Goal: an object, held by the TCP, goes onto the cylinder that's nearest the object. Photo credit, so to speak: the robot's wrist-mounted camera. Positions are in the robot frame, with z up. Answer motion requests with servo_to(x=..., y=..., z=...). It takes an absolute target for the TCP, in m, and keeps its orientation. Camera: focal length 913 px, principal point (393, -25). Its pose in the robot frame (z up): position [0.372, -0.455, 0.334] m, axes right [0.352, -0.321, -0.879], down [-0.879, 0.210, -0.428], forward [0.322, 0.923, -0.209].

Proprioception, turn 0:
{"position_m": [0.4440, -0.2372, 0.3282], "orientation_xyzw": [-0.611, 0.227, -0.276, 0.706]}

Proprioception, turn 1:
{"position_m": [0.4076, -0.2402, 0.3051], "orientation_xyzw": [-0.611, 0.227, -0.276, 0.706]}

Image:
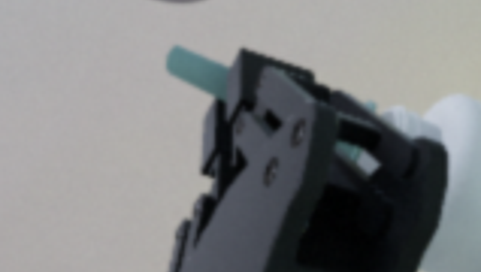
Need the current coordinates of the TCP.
[0.4076, -0.2402, 0.3051]
